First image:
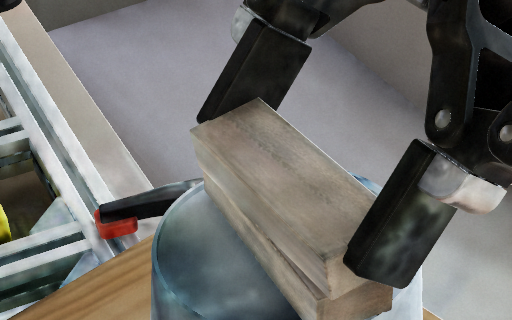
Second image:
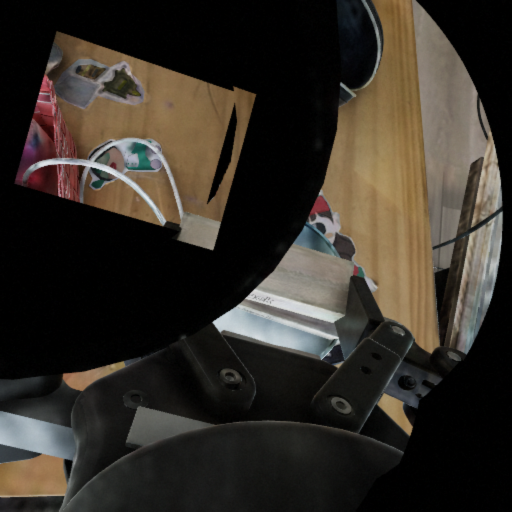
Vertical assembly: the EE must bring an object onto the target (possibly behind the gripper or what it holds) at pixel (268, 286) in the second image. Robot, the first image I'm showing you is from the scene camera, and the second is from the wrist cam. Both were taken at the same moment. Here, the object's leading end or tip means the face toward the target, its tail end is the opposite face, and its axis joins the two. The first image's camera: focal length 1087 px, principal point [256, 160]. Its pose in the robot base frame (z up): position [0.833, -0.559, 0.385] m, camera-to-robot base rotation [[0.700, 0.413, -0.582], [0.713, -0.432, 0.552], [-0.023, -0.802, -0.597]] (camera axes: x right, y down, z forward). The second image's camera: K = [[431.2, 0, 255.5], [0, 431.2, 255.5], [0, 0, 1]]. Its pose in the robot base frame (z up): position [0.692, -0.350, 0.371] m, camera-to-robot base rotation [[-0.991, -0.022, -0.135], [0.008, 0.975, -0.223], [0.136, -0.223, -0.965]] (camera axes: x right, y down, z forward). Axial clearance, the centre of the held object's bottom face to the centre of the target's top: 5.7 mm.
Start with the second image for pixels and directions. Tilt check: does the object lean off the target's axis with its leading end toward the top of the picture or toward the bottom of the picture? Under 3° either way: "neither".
down
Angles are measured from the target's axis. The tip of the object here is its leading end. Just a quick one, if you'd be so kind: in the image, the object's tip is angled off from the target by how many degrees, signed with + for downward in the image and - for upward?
+7°
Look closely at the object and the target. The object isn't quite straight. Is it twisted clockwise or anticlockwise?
anticlockwise
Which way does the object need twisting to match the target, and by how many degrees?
Clockwise, 4°
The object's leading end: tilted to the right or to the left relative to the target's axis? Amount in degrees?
5° left
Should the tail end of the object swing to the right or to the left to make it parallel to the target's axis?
left
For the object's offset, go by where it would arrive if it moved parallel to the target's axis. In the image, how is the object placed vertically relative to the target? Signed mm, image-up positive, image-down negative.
+4.2 mm
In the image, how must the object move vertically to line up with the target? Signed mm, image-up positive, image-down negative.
-4.2 mm
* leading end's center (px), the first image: [295, 209]
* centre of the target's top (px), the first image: [291, 208]
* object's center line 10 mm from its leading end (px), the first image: [290, 182]
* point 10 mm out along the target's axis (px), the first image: [291, 182]
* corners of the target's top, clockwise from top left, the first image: [199, 153], [270, 131], [397, 272], [316, 302]
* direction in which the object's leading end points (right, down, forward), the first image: [0.18, 0.78, 0.61]
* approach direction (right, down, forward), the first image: [0.02, 0.80, 0.60]
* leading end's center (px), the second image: [257, 274]
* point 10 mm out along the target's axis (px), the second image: [272, 282]
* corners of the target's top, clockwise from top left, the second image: [197, 233], [354, 286], [340, 339], [178, 285]
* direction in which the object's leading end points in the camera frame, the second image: [-0.22, 0.34, 0.91]
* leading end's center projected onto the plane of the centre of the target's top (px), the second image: [256, 276]
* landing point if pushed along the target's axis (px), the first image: [295, 224]
